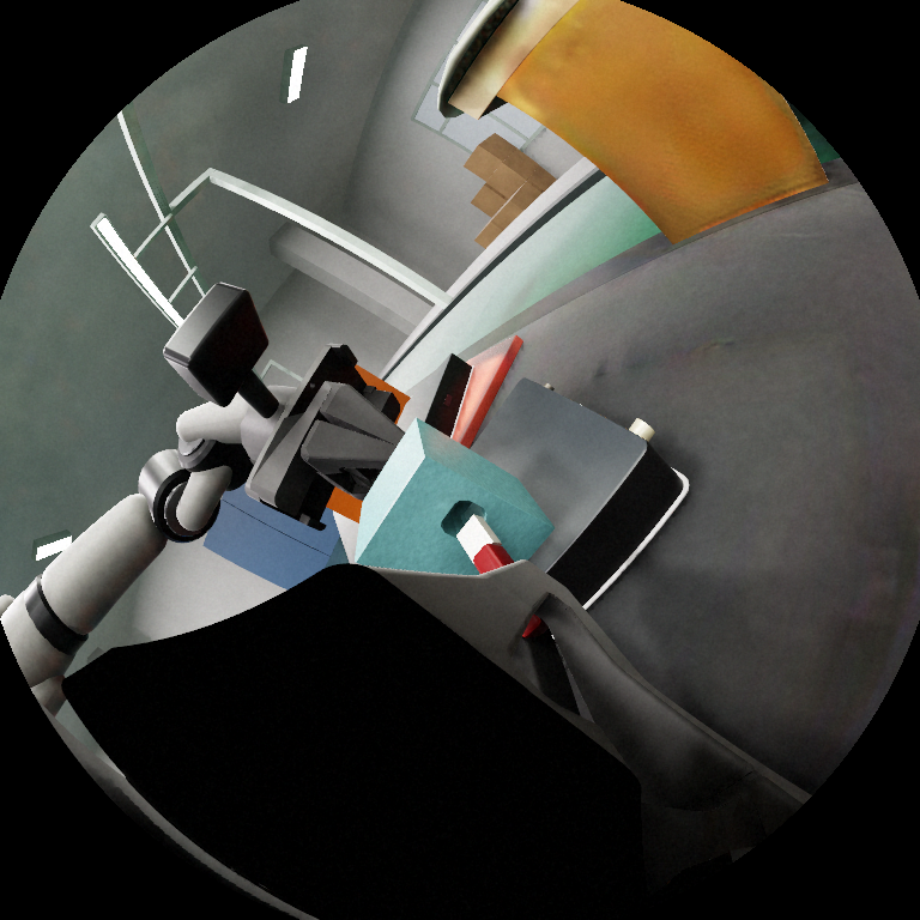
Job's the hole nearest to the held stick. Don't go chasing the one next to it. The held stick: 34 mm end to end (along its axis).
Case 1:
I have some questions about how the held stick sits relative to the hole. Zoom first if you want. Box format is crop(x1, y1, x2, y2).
crop(400, 480, 520, 600)
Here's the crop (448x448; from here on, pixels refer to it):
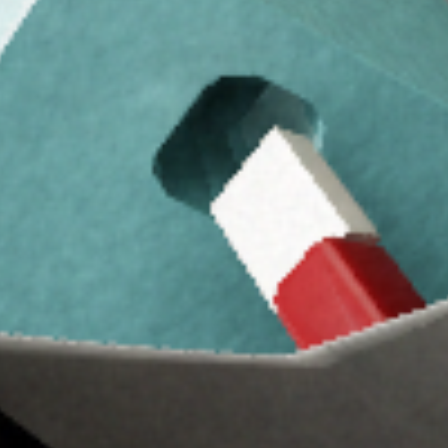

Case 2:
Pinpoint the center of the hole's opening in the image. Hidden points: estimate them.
(239, 150)

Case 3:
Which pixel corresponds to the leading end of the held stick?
(257, 172)

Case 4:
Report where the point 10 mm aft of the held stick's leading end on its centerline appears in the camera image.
(326, 271)

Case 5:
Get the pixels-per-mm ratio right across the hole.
13.6

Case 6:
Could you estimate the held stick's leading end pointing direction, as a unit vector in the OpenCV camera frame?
[-0.43, -0.53, 0.73]

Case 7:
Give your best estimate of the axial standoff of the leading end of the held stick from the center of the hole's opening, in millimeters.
4

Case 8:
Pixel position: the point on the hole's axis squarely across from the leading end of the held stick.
(250, 182)

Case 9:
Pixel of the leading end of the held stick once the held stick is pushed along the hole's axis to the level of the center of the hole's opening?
(246, 140)

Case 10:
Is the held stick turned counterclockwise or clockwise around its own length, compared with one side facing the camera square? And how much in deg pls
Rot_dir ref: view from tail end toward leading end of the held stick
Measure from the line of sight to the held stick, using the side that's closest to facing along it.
28 deg counterclockwise

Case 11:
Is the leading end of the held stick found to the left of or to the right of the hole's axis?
right

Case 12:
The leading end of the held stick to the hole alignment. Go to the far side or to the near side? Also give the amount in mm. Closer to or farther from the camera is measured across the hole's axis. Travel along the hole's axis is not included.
1 mm to the far side

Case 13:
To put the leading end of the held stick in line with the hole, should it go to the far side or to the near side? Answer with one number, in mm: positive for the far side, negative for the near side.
+1

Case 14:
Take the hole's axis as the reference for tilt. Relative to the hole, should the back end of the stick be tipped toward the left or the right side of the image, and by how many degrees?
Toward the left side, 11 degrees

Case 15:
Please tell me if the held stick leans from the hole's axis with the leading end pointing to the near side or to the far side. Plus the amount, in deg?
16 deg to the near side

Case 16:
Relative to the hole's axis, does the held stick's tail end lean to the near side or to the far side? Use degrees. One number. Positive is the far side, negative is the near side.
+16
